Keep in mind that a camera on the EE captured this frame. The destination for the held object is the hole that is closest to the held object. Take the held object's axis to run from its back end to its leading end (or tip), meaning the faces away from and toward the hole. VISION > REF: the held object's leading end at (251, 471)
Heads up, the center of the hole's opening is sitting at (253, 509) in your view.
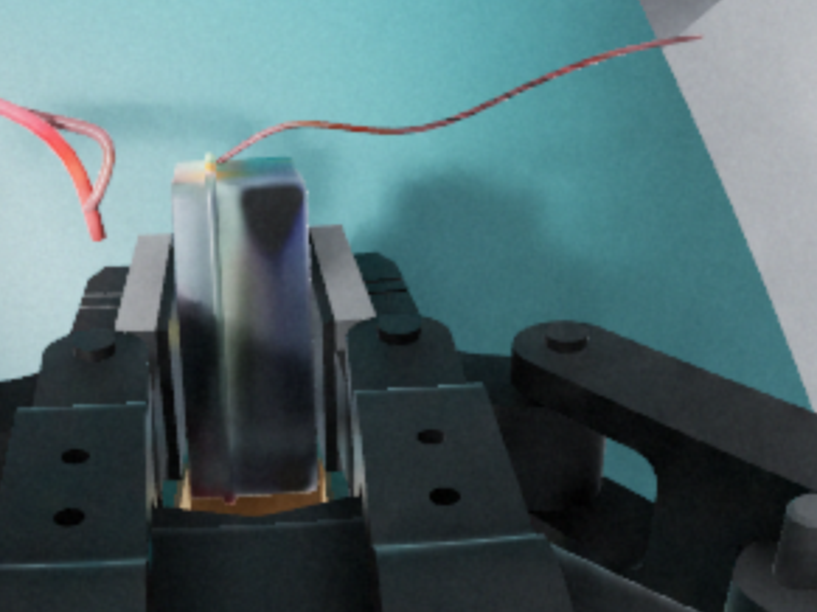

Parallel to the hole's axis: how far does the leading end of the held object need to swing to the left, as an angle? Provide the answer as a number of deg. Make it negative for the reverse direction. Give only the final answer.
0
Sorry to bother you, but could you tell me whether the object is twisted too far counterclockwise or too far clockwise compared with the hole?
Counterclockwise
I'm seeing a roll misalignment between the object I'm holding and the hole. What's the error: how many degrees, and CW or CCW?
3° CCW
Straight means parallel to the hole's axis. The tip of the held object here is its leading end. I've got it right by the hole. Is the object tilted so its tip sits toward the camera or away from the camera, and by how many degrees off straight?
Tip toward the camera, 2°
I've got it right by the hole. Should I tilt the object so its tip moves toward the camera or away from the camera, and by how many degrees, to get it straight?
Tip away from the camera, 2°
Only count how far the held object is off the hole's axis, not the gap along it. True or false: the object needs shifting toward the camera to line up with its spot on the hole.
True
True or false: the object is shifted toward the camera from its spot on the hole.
False
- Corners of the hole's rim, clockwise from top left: (187, 464), (321, 459), (332, 561), (171, 565)
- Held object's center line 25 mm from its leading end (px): (242, 316)
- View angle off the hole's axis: 60 degrees
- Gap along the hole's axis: 4 mm
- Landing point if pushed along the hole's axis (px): (252, 491)
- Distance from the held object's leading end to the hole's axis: 5 mm
